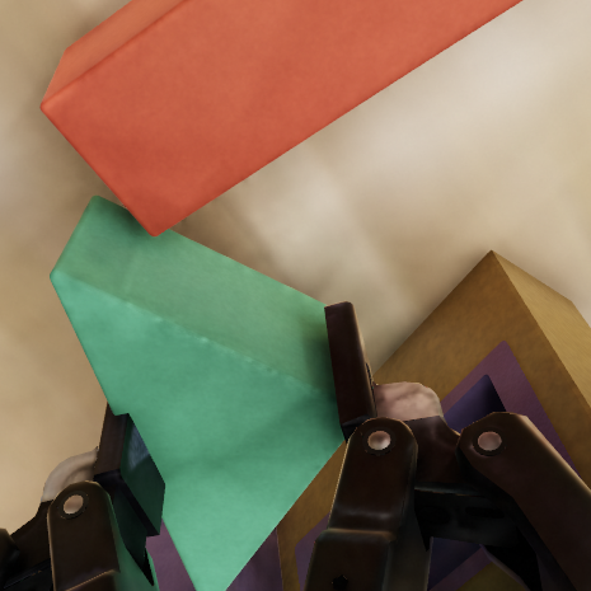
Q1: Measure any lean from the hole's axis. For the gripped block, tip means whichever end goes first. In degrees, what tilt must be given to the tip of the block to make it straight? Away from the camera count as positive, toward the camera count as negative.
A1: +10°
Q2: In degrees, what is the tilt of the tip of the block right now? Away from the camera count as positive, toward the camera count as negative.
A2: -10°
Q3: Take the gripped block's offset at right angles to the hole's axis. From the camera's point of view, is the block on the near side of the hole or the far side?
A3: The far side.
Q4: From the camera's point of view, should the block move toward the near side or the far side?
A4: Toward the near side.
